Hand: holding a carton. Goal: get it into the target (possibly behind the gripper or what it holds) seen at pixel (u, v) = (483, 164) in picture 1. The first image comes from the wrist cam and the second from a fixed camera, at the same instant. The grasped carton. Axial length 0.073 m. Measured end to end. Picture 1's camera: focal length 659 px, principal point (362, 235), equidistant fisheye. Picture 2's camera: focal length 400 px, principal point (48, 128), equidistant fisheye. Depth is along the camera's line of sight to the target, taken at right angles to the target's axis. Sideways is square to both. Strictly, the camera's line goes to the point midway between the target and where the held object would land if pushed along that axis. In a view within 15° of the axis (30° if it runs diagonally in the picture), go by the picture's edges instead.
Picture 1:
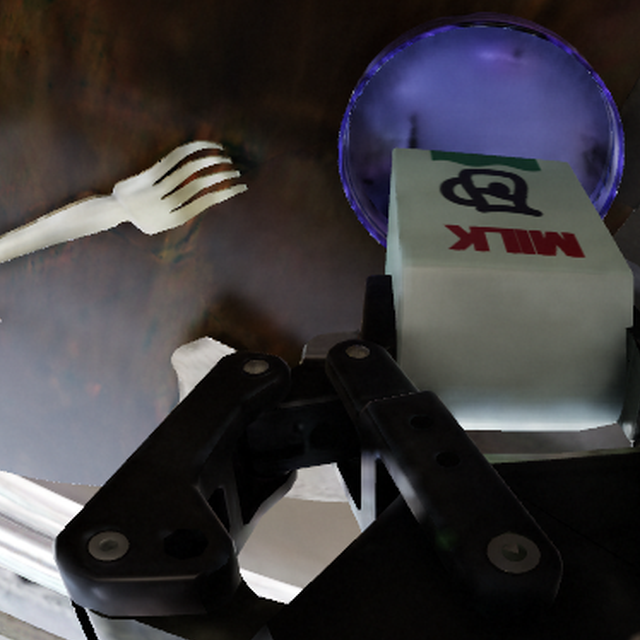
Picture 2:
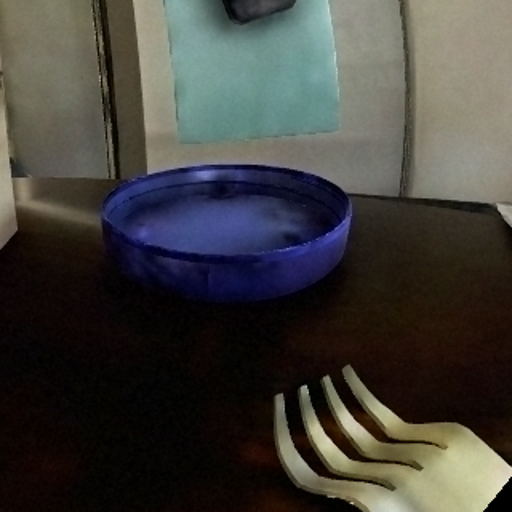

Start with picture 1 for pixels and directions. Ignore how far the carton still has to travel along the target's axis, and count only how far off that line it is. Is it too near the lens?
No
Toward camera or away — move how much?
7.3 mm toward the camera.
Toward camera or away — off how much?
7.3 mm away from the camera.
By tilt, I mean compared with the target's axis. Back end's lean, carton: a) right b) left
a
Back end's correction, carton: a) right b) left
b
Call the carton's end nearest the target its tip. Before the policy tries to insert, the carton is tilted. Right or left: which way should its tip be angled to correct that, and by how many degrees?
Right, 4 degrees
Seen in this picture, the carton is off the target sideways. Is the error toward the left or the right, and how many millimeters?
Toward the left, 5.5 mm
